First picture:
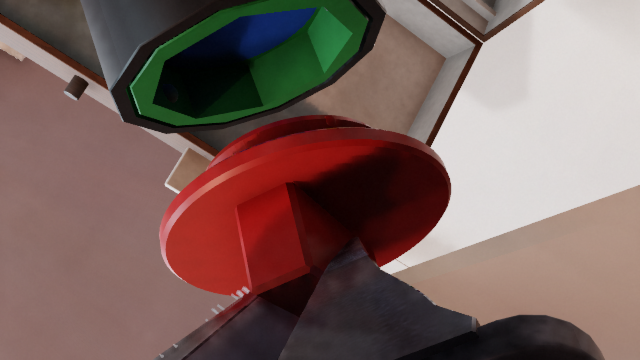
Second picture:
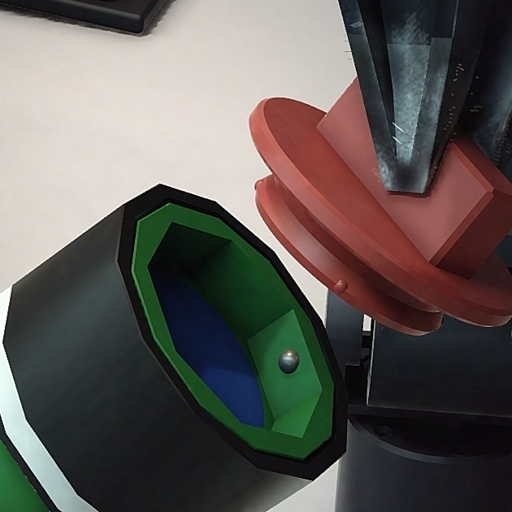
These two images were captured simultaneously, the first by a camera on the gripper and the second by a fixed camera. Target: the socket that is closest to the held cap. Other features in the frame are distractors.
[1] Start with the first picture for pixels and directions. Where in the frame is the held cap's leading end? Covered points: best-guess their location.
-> [296, 175]
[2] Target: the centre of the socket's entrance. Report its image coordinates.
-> [253, 68]
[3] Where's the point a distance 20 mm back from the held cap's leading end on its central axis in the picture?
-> [318, 259]
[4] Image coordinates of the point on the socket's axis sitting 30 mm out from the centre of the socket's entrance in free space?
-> [301, 194]
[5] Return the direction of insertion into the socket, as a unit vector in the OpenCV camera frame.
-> [-0.35, -0.90, 0.24]
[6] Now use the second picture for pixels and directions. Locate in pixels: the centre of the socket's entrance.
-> [236, 329]
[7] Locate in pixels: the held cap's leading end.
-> [343, 260]
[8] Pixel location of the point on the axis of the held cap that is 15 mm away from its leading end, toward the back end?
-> [395, 197]
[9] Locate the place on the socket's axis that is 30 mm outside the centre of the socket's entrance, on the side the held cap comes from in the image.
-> [359, 244]
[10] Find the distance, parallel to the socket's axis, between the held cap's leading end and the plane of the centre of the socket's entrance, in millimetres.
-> 25.6 mm
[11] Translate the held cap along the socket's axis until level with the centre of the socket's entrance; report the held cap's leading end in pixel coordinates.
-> [238, 332]
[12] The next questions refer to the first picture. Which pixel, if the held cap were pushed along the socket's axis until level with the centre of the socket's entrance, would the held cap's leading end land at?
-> [256, 68]
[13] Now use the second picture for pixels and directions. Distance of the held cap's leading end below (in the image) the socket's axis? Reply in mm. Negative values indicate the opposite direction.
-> 0.7
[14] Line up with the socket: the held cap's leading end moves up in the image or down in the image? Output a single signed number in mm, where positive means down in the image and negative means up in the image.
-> -0.7
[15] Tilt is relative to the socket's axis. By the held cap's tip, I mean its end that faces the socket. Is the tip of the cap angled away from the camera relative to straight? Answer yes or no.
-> no
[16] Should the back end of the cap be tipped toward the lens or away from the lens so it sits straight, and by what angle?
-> Toward the lens, 10°
